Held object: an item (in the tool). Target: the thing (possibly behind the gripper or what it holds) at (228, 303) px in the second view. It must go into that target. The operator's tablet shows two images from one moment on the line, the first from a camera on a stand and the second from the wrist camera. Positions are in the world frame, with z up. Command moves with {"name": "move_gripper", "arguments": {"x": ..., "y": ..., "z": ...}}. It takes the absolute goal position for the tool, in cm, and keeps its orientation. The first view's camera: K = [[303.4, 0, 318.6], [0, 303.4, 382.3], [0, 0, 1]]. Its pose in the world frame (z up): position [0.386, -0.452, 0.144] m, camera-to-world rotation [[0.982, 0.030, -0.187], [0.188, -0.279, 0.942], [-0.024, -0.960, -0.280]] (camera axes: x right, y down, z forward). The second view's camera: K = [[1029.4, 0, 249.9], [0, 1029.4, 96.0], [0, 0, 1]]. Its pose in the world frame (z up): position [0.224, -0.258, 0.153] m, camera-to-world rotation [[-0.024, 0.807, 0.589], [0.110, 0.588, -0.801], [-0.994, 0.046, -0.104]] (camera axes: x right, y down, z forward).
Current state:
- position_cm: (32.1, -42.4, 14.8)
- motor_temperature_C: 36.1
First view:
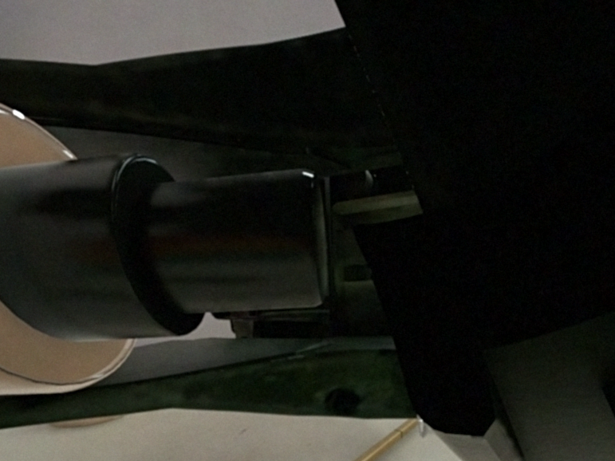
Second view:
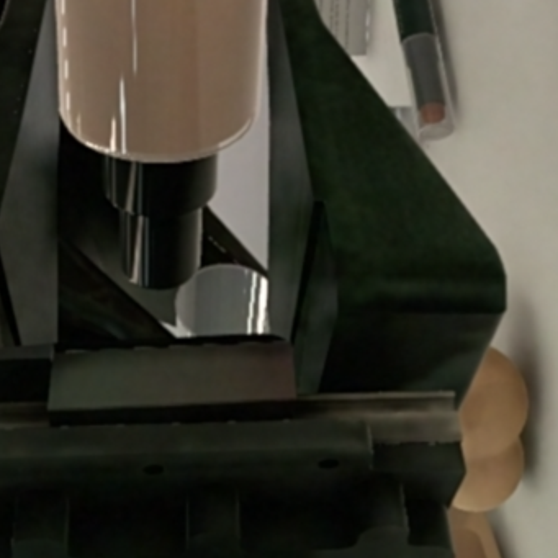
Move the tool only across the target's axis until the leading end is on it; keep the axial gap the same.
{"name": "move_gripper", "arguments": {"x": 32.2, "y": -42.4, "z": 13.3}}

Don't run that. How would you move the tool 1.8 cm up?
{"name": "move_gripper", "arguments": {"x": 32.1, "y": -42.4, "z": 16.6}}
